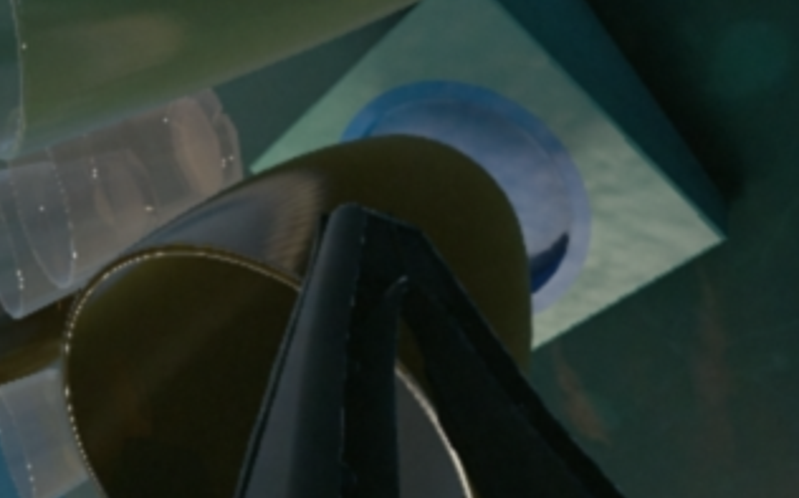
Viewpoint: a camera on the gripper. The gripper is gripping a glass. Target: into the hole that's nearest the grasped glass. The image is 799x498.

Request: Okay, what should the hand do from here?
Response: Move the glass 5.5 mm down in the image. Then push it straight in.
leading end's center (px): (417,230)
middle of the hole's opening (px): (450,205)
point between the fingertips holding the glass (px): (255,359)
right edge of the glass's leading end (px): (525,257)
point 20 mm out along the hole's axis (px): (426,238)
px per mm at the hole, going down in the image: 3.5
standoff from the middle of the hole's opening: 27.0 mm
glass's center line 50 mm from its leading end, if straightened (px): (326,347)
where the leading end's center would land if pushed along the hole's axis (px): (452,186)
